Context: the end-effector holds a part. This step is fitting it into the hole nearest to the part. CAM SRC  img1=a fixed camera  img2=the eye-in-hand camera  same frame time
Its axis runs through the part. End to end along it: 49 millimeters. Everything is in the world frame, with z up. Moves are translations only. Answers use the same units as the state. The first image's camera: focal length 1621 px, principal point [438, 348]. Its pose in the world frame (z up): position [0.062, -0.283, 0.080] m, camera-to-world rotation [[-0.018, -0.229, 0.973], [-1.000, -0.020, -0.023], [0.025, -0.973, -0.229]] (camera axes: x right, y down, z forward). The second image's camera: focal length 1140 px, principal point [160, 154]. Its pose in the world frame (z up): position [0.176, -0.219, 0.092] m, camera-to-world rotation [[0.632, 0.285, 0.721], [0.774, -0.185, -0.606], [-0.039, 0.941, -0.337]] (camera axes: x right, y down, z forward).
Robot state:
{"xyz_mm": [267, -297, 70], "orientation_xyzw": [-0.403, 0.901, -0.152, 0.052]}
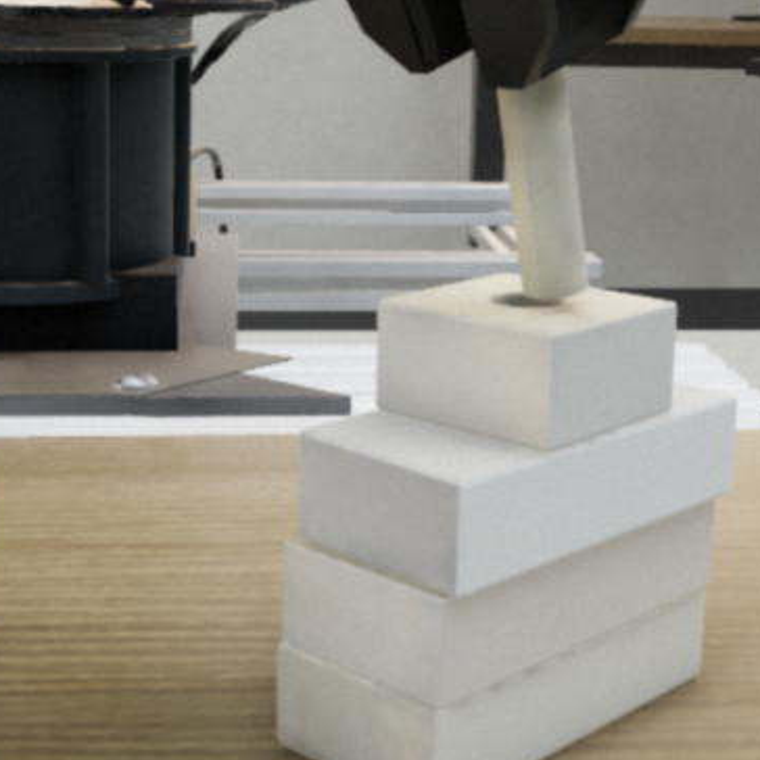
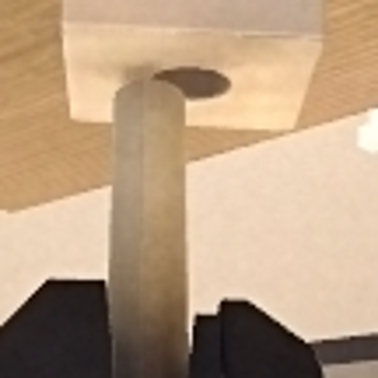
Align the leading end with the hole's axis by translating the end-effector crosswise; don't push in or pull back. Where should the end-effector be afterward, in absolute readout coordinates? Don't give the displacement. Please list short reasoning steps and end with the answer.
Now at [267, -297, 70]
Move by [3, 4, 0]
x: 267 + 3 = 270
y: -297 + 4 = -293
z: 70 + 0 = 70
=> [270, -293, 70]
